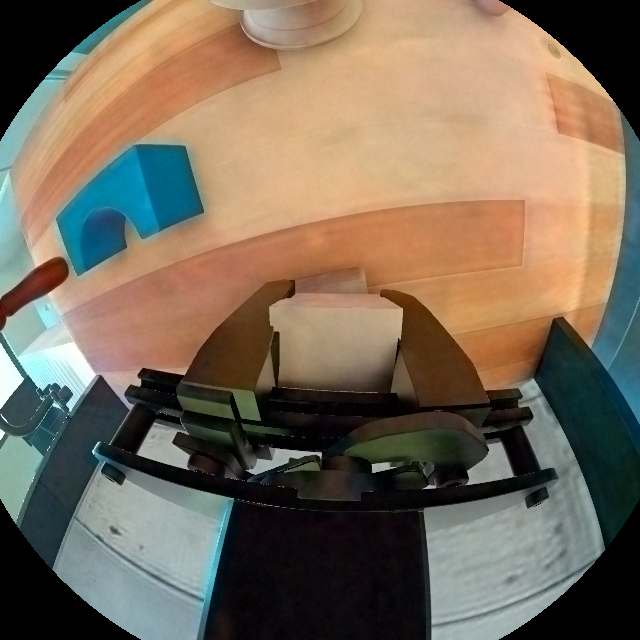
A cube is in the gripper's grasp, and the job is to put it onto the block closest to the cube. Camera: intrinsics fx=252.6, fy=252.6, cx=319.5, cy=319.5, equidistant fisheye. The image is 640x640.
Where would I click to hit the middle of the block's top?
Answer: x=330, y=323
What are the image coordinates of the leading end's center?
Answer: x=335, y=336
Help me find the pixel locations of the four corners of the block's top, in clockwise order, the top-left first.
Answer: x=278, y=295, x=365, y=279, x=376, y=348, x=301, y=358
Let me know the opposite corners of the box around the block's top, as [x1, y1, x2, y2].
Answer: [278, 279, 376, 358]
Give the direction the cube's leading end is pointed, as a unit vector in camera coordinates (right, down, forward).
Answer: [0.06, -0.20, 0.98]
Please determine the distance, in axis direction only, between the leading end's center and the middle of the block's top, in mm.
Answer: 7.3
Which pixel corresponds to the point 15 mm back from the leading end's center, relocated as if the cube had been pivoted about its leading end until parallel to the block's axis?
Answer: x=333, y=366
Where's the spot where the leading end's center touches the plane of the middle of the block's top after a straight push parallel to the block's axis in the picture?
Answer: x=335, y=324
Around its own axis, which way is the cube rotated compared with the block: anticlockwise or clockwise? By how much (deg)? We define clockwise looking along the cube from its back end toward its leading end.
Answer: 12° clockwise
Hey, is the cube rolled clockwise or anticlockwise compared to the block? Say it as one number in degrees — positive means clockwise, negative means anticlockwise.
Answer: 12
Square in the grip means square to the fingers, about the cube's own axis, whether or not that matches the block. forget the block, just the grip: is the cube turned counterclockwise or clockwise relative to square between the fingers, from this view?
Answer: counterclockwise
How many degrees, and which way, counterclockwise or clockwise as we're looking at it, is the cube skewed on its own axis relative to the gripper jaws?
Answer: 2 degrees counterclockwise
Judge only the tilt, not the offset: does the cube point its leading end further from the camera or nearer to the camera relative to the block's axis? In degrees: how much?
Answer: 21° further
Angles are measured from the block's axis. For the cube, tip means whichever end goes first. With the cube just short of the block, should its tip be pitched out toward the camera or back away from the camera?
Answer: Out toward the camera
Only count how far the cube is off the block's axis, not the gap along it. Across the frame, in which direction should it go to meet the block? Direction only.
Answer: left
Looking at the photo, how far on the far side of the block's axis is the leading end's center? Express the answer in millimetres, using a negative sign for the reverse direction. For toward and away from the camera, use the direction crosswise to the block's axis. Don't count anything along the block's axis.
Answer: 0.2
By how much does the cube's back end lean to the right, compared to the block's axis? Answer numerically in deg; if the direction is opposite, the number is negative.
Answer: 0
